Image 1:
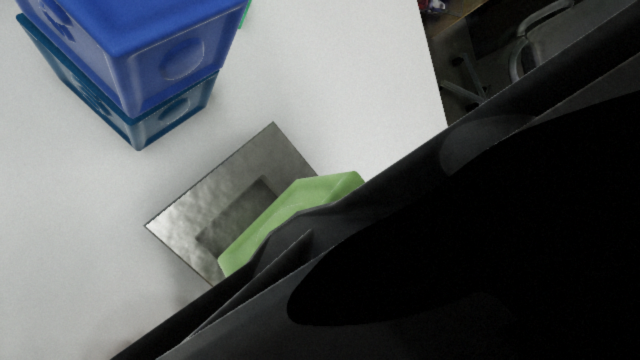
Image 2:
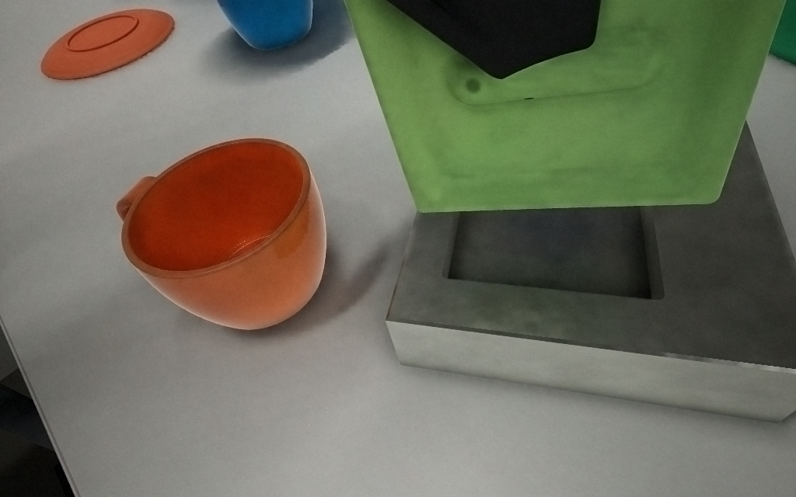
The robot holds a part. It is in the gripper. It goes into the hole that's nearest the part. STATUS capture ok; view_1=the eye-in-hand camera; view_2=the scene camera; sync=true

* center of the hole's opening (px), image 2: [549, 211]
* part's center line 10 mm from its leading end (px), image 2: [551, 85]
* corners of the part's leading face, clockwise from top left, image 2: [451, 72], [675, 42], [718, 208], [413, 216]
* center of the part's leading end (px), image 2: [552, 124]
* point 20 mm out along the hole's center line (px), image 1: [274, 235]
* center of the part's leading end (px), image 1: [295, 251]
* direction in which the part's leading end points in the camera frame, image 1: [-0.46, 0.05, 0.88]
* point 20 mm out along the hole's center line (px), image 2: [555, 159]
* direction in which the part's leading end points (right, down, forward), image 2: [0.27, 0.62, 0.74]
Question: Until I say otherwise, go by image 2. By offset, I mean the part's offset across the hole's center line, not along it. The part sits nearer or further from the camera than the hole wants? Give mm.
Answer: Nearer, 9 mm.
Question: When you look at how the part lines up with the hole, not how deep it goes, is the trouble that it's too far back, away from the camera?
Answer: No
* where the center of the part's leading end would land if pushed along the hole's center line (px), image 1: [269, 246]
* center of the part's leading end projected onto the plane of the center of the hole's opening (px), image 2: [540, 233]
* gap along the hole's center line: 37 mm
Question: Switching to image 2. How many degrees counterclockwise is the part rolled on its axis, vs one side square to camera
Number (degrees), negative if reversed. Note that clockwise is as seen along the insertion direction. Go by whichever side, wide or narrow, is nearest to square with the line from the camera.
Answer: -2
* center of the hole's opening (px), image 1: [262, 234]
